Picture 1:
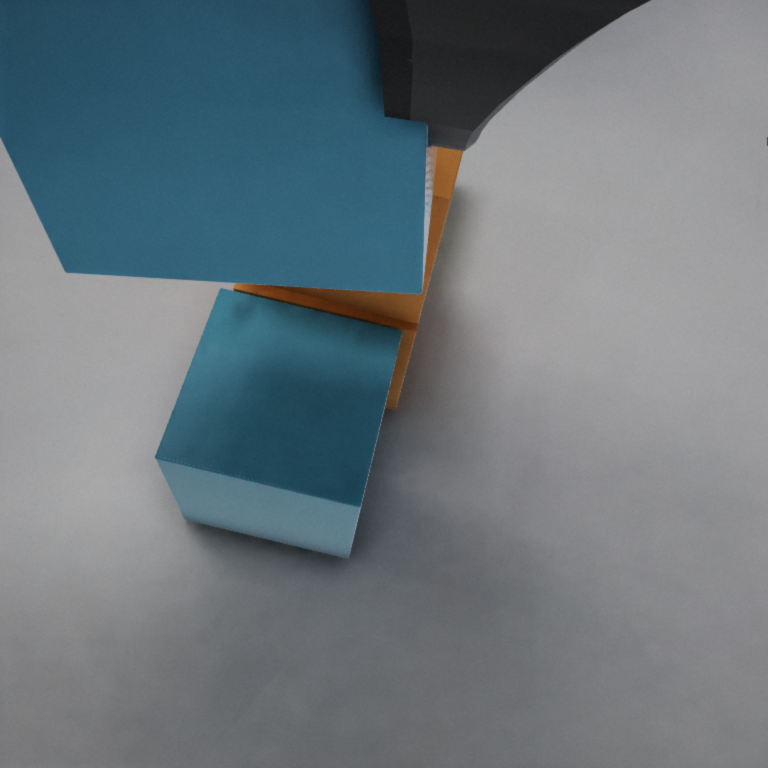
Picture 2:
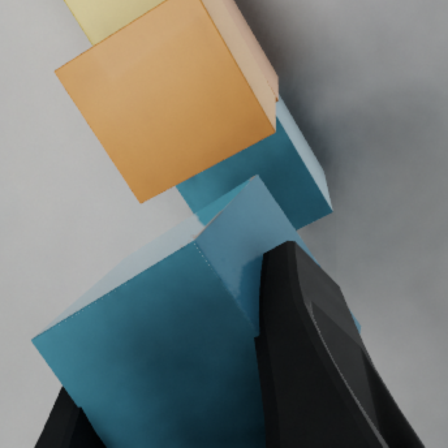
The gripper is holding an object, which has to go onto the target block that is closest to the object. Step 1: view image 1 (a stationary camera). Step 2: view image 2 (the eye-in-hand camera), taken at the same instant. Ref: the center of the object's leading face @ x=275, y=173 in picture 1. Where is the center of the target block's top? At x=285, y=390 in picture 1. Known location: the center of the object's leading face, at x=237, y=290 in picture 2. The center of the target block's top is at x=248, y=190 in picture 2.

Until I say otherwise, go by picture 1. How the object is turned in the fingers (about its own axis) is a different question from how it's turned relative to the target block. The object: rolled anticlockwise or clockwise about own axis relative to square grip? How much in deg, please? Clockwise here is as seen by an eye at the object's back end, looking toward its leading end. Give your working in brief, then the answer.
Across its leading end, its midline runs from x=121, y=165 to x=434, y=181
Square in the fingers, that would run from x=126, y=156 to x=432, y=190
So it's rolled about 6° anticlockwise
Answer: Anticlockwise, 6°
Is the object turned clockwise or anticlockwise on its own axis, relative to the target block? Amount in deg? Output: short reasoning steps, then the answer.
Across its leading end, its midline runs from x=121, y=165 to x=434, y=181
Matched to the target block, that would run from x=127, y=156 to x=432, y=191
So it's rolled about 6° anticlockwise
Answer: Anticlockwise, 6°
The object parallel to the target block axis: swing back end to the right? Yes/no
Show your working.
Leading end at x=275, y=173
10 mm back along its center line: x=263, y=100
If it were straight, that would be at x=272, y=112
The difference has a component of 8.6 px to the left
At about 8.82 px/mm, that's 8.6 / 8.82 = 1.0 mm
Its back end leans asin(1.0 / 10) = 6° that way, so its leading end points to the right
Answer: Yes
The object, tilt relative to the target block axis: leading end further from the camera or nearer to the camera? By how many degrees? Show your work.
If it were straight, the object would be seen about 42° from end-on
It's seen about 54° from end-on
Its back end leans 54 - 42 = 12° further from the camera, so its leading end points nearer to the camera
Answer: Nearer, 12°
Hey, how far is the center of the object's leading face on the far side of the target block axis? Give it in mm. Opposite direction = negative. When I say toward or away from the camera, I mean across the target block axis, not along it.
-0.3
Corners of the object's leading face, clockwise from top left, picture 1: x=165, y=82, x=443, y=92, x=422, y=296, x=64, y=274
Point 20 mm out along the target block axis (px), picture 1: x=283, y=340
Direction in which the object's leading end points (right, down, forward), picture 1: [0.02, 0.62, 0.79]
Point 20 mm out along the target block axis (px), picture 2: x=245, y=215
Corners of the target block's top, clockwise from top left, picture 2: x=162, y=168, x=271, y=106, x=334, y=212, x=226, y=265
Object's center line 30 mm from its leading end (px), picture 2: x=192, y=360
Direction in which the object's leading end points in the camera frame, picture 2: [0.34, -0.28, 0.90]
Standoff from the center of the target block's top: 62.3 mm
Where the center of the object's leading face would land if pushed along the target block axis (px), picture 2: x=248, y=191
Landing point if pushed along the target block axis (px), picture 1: x=284, y=391
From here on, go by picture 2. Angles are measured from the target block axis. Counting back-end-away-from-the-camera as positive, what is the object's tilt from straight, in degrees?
-3 degrees
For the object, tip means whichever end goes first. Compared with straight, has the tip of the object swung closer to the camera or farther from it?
farther
